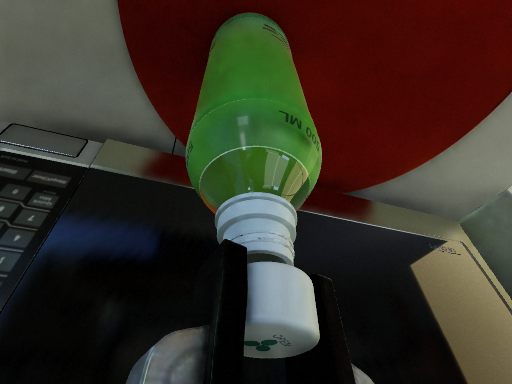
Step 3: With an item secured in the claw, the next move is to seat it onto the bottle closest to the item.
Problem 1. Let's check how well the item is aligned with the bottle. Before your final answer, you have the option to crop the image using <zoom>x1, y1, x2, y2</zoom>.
<zoom>190, 230, 330, 370</zoom>
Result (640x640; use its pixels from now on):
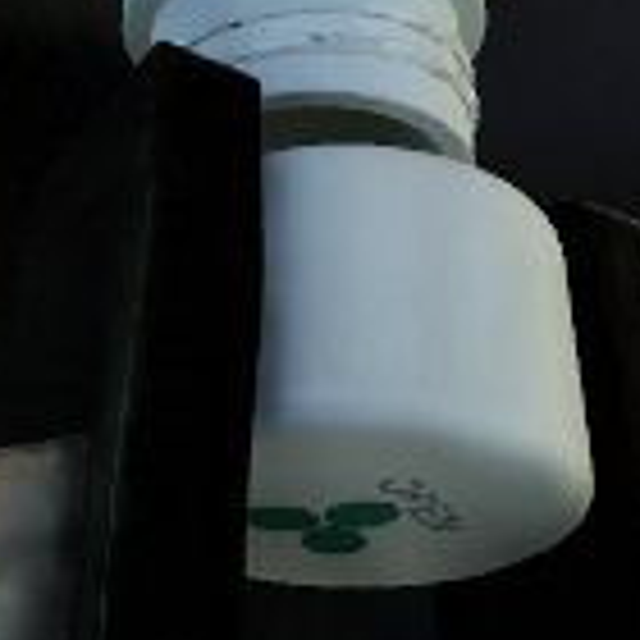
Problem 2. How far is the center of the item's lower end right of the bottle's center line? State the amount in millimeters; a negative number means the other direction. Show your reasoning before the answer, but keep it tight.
Leading end at (348, 253), bottle at (309, 180)
Gap along the axis ≈ 5.9 mm
Pushed straight on, it lands at (344, 177)
Its miss has a component of 34.6 px right
Scale that way ≈ 13.27 px/mm
Offset = 34.6 / 13.27 = 2.6 mm
Answer: 2.6
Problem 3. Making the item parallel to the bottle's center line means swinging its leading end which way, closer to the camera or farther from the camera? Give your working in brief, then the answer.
If it were straight, the item would be seen about 65° from end-on
It's seen about 62° from end-on
Its back end leans 65 - 62 = 3° closer to the camera, so its leading end points farther from the camera
Answer: closer
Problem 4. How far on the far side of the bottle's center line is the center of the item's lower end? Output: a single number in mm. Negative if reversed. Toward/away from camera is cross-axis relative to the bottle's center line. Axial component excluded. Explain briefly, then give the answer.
Leading end at (348, 253), bottle at (309, 180)
Gap along the axis ≈ 5.9 mm
Pushed straight on, it lands at (344, 177)
Its miss has a component of 1.6 px closer to the camera
Scale that way ≈ 6.43 px/mm
Offset = 1.6 / 6.43 = 0.2 mm
Answer: -0.2
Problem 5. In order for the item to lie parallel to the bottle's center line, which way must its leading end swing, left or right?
left
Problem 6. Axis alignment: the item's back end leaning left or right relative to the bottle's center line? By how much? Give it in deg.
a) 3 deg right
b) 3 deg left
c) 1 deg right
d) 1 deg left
b
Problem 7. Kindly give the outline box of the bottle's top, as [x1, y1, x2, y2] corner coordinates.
[142, 91, 474, 253]
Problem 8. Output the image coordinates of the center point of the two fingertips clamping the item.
(348, 195)
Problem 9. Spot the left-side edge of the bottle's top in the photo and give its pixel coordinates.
(143, 188)
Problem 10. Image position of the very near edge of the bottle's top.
(303, 91)
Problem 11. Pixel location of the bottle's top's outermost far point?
(314, 253)
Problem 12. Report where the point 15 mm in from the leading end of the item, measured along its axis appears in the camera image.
(350, 476)
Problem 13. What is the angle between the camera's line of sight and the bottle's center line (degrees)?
62 deg
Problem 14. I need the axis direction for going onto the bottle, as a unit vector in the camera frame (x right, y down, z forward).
[-0.03, -0.72, 0.69]
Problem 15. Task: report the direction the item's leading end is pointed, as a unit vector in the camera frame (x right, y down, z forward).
[0.02, -0.67, 0.74]
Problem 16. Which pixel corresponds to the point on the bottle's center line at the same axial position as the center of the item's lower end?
(312, 256)
